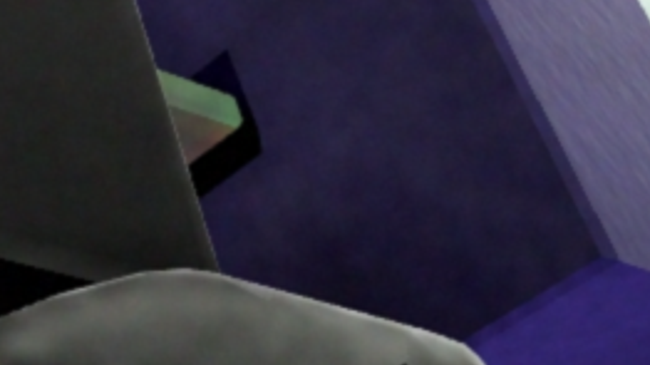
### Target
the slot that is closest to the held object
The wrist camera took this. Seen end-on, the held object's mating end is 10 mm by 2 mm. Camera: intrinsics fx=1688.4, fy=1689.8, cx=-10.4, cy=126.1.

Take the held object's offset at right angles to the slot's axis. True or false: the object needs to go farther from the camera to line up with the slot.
True

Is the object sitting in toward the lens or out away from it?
in
